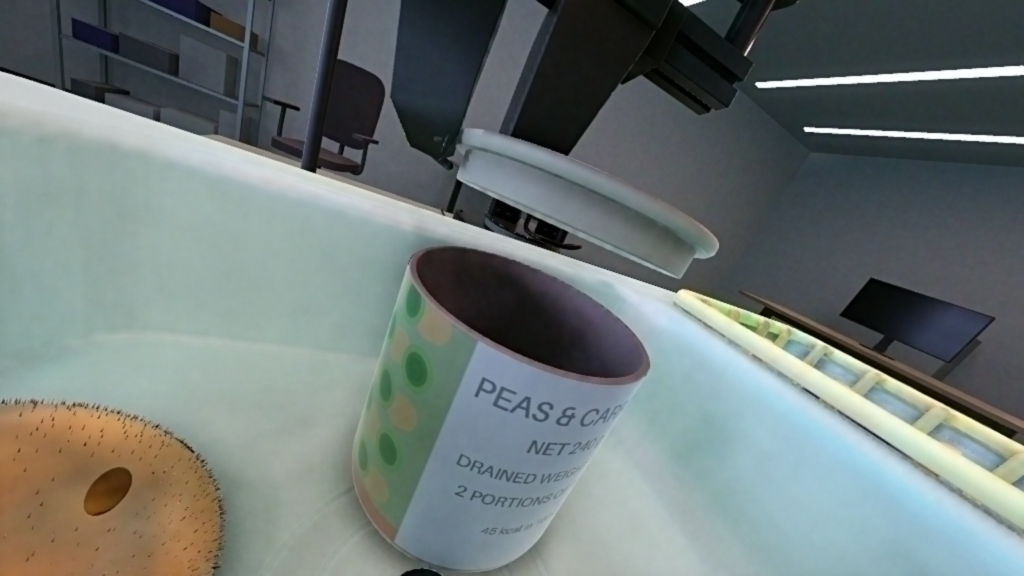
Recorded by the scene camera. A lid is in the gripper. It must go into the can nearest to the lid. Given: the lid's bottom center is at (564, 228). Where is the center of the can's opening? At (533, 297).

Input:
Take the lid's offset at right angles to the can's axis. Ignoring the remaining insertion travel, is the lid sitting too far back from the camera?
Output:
Yes.

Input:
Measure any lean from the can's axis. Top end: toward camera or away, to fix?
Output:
toward

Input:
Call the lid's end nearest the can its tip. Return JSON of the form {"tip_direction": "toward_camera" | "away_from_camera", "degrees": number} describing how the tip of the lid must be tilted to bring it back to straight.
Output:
{"tip_direction": "away_from_camera", "degrees": 6}

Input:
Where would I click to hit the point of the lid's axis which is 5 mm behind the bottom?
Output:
(573, 209)

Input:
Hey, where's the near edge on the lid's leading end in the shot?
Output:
(566, 225)

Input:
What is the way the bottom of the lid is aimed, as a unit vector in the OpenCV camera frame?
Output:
[-0.40, 0.89, 0.22]

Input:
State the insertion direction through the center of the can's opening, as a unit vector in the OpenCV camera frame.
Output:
[-0.38, 0.87, 0.32]

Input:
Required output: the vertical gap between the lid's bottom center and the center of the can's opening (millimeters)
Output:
18.6

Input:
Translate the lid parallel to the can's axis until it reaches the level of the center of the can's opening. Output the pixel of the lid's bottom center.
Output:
(535, 291)

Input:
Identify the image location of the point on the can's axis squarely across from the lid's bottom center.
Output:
(564, 230)
